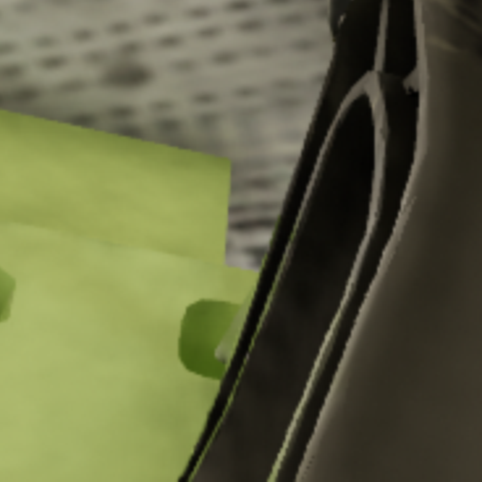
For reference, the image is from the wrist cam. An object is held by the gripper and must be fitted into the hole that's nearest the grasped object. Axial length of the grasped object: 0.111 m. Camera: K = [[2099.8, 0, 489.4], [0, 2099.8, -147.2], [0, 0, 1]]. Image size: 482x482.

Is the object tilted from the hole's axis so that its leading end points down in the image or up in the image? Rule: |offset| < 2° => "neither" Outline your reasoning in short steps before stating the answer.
Leading end at (246, 360)
10 mm back along its center line: (292, 292)
If it were straight, that would be at (280, 308)
The difference has a component of 19.2 px up in the image
At about 11.77 px/mm, that's 19.2 / 11.77 = 1.6 mm
Its back end leans asin(1.6 / 10) = 9° that way, so its leading end points down in the image
Answer: Down

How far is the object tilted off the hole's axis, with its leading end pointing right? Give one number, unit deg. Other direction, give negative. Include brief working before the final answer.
Leading end at (246, 360)
10 mm back along its center line: (292, 292)
If it were straight, that would be at (280, 308)
The difference has a component of 11.2 px right
At about 12.48 px/mm, that's 11.2 / 12.48 = 0.9 mm
Its back end leans asin(0.9 / 10) = 5° that way, so its leading end points left
Answer: -5

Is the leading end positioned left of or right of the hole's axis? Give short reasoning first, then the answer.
Leading end at (246, 360), hole at (229, 341)
Gap along the axis ≈ 3.2 mm
Pushed straight in, it lands at (236, 376)
Its miss has a component of 9.0 px right
Scale that way ≈ 11.85 px/mm
Offset = 9.0 / 11.85 = 0.8 mm
Answer: Right

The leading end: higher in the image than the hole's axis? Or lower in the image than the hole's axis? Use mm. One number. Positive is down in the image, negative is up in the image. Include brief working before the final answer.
Leading end at (246, 360), hole at (229, 341)
Gap along the axis ≈ 3.2 mm
Pushed straight in, it lands at (236, 376)
Its miss has a component of 33.0 px down in the image
Scale that way ≈ 11.32 px/mm
Offset = 33.0 / 11.32 = 2.9 mm
Answer: +2.9
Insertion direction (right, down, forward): [-0.35, 0.58, 0.74]
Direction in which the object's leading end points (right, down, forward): [-0.43, 0.68, 0.60]
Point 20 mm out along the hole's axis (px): (298, 235)
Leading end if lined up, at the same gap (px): (240, 325)
